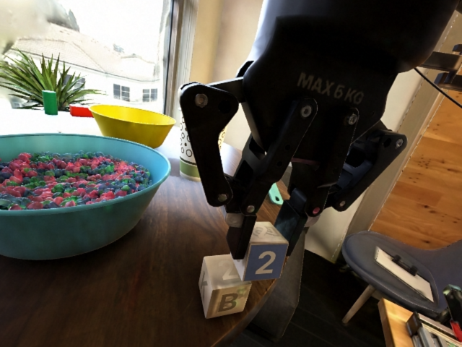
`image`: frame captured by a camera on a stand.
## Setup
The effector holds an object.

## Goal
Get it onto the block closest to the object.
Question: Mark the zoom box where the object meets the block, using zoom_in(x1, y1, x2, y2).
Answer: zoom_in(140, 160, 320, 340)
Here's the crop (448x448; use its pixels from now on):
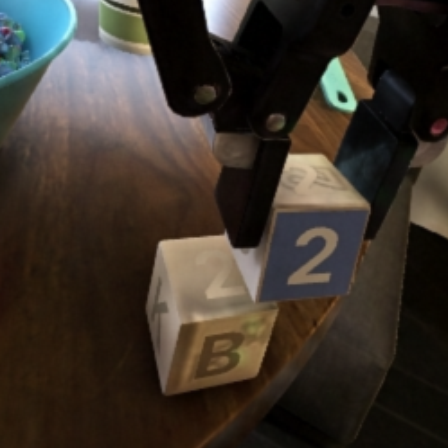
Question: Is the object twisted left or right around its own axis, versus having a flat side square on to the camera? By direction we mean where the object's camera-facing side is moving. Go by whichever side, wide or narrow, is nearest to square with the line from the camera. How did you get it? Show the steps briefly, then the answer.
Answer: Across its lower end, its midline runs from (236, 267) to (325, 261)
Square to the camera, that would run from (235, 249) to (331, 279)
So it's rolled about 31° right
=> right
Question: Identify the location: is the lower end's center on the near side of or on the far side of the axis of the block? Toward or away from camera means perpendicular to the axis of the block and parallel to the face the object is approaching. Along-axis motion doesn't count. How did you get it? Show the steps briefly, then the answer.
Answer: Lower end at (282, 264), block at (216, 272)
Gap along the axis ≈ 4.0 mm
Pushed straight on, it lands at (279, 274)
Its miss has a component of 20.4 px to the far side
Scale that way ≈ 2.55 px/mm
Offset = 20.4 / 2.55 = 8.0 mm
=> far side
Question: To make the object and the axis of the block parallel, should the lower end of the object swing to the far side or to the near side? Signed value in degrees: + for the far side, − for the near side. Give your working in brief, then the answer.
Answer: If it were straight, the object would be seen about 47° from end-on
It's seen about 54° from end-on
Its rear end leans 54 - 47 = 7° to the far side, so its lower end points to the near side
=> +7
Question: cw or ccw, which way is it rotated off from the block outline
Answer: cw
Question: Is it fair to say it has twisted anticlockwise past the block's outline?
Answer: No
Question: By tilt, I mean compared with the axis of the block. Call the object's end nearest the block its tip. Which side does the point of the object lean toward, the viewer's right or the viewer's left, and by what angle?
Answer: The viewer's right, 4°
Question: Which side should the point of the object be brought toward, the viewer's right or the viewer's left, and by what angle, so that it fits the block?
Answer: The viewer's left, 4°
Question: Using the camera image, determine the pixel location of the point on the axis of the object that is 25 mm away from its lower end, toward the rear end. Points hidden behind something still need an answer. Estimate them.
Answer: (298, 190)
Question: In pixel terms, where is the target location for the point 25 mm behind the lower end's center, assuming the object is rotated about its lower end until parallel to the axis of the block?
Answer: (303, 198)
